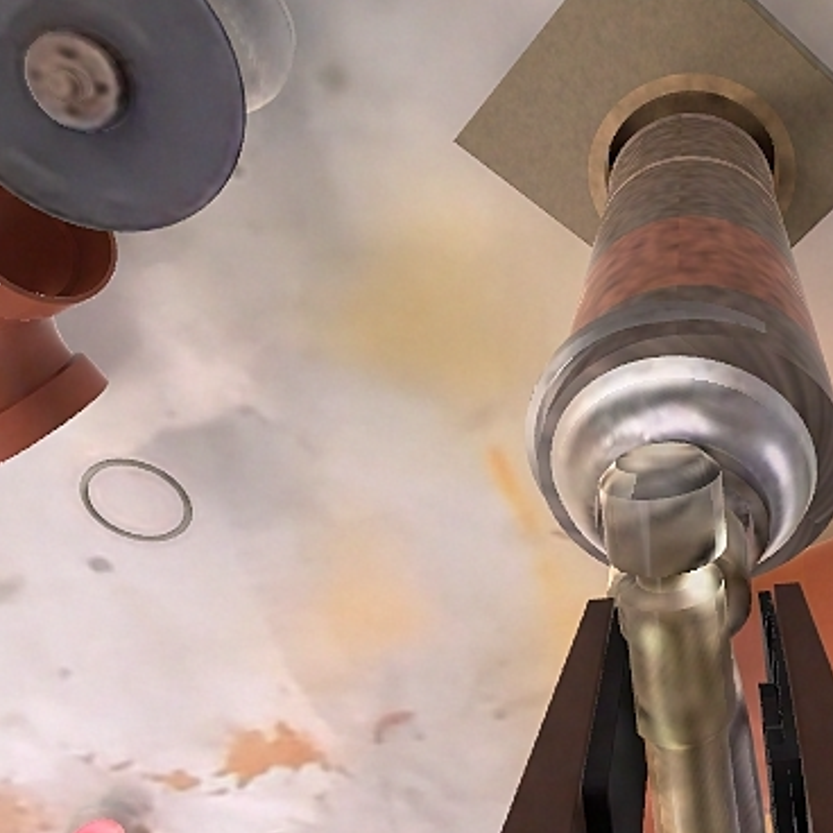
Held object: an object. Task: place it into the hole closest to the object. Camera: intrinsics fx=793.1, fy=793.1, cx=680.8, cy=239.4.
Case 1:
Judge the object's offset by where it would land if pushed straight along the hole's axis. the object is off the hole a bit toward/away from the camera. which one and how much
away, 6 mm
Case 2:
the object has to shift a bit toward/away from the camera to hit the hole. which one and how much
toward, 6 mm
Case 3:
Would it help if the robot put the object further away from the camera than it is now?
No
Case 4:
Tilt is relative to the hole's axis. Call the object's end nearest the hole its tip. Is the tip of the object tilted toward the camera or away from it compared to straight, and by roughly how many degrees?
Away from the camera, 2.0°
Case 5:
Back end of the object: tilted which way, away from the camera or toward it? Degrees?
Toward the camera, 2.0°
